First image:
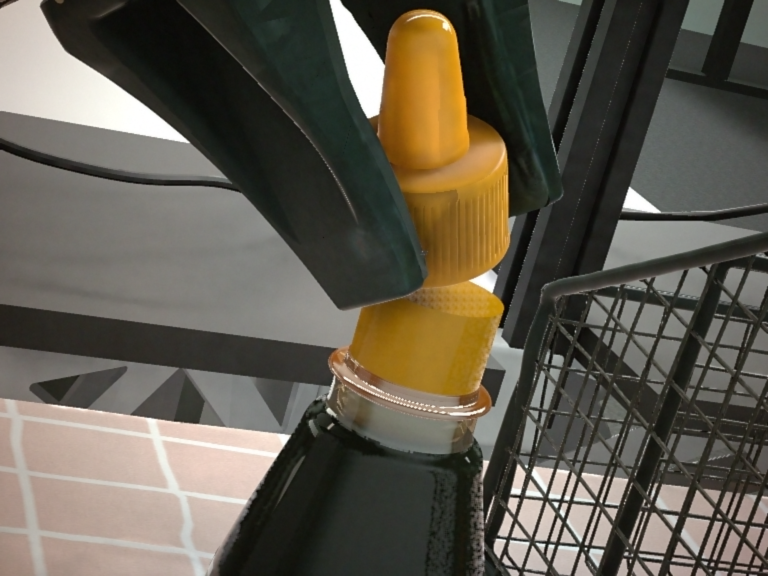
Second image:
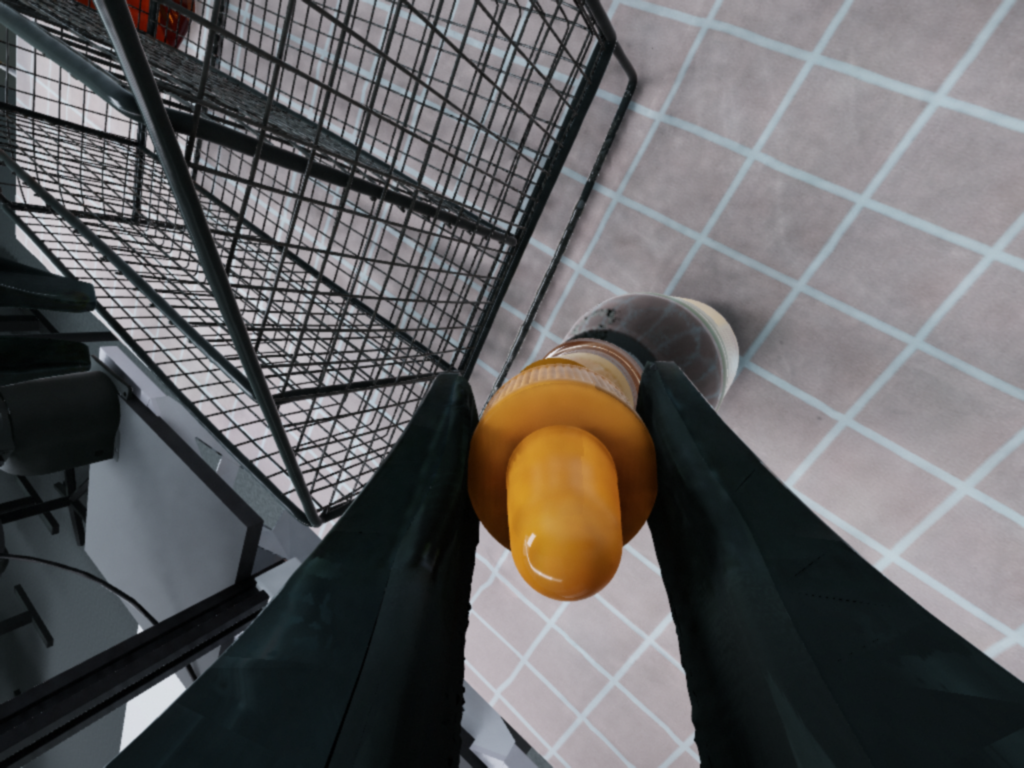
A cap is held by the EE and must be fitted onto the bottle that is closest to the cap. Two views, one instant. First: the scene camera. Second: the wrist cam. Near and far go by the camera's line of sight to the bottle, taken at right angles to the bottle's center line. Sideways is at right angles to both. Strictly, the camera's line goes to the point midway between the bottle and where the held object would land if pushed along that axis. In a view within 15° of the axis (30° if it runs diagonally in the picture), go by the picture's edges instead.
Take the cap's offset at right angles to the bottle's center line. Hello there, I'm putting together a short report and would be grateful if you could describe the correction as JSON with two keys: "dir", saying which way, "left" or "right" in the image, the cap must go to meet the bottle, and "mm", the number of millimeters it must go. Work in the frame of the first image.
{"dir": "right", "mm": 5.2}

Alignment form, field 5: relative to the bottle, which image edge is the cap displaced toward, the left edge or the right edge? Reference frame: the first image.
Left edge

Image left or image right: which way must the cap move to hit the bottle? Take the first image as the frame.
Image right

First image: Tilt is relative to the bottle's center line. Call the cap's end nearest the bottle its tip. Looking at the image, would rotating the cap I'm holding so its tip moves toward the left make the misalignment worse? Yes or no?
No

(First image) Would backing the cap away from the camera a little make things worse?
No

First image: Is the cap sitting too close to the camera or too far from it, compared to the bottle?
Too close

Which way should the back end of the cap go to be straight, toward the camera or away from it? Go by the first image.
Away from the camera, by 20°.

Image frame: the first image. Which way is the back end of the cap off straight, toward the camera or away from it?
Toward the camera, by 20°.

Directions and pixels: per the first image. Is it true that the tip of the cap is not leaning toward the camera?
Yes
